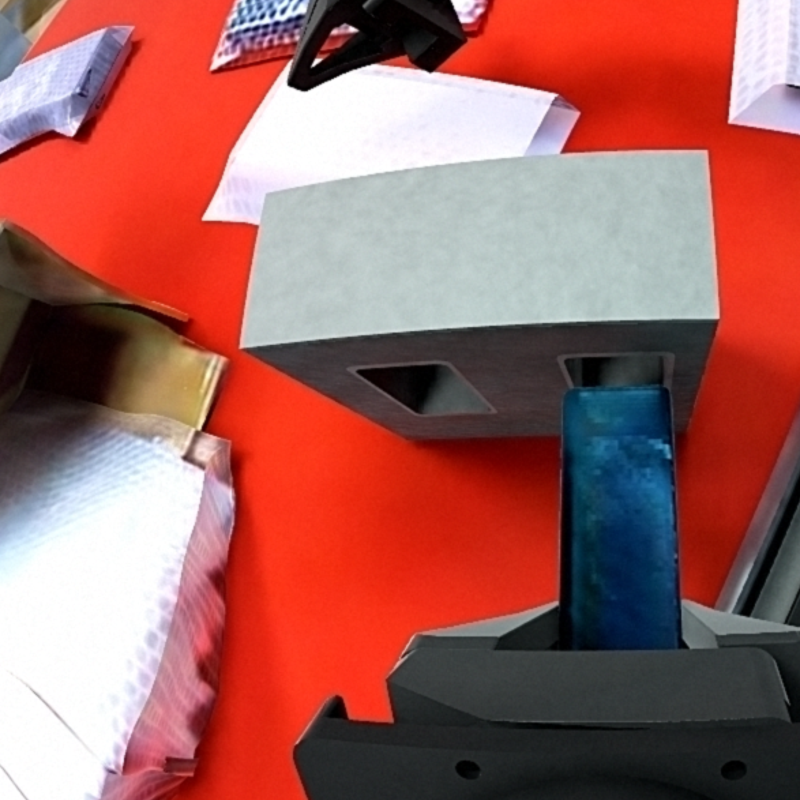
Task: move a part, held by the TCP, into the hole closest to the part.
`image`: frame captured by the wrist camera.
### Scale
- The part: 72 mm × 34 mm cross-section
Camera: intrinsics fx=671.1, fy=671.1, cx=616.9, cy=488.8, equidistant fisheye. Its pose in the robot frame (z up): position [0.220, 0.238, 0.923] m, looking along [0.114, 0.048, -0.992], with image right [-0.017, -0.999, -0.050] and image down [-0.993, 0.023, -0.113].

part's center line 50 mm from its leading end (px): [623, 569]

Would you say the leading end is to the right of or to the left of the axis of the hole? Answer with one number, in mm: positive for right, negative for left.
0.1

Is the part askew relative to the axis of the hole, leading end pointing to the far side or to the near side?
far side

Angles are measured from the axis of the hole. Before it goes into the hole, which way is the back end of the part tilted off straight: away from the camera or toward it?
The back end is tilted 15° toward the camera.
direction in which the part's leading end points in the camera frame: [-0.01, -0.93, 0.36]
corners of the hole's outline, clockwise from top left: [562, 358], [669, 355], [664, 407], [583, 408]

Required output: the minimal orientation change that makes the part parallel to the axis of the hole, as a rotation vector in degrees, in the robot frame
[0, -14, -1]
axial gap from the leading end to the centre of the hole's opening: 20.6 mm
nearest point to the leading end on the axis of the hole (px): [620, 438]

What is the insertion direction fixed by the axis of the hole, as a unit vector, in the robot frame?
[1.00, -0.01, 0.00]

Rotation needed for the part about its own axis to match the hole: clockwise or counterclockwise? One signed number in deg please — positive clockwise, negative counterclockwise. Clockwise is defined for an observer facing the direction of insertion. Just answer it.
0

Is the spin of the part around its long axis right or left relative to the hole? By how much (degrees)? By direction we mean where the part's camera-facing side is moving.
0°
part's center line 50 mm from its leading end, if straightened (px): [622, 573]
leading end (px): [621, 432]
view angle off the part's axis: 64°

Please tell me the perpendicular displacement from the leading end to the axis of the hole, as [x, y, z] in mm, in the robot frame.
[0.0, 0.7, -12.6]

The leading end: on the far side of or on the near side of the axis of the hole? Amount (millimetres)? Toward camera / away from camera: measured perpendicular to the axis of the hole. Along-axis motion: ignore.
near side, 12.6 mm

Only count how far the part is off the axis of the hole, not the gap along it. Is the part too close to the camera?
Yes.
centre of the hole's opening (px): [620, 385]

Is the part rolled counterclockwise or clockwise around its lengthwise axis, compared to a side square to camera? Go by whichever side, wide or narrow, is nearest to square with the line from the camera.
counterclockwise
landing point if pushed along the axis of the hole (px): [620, 376]
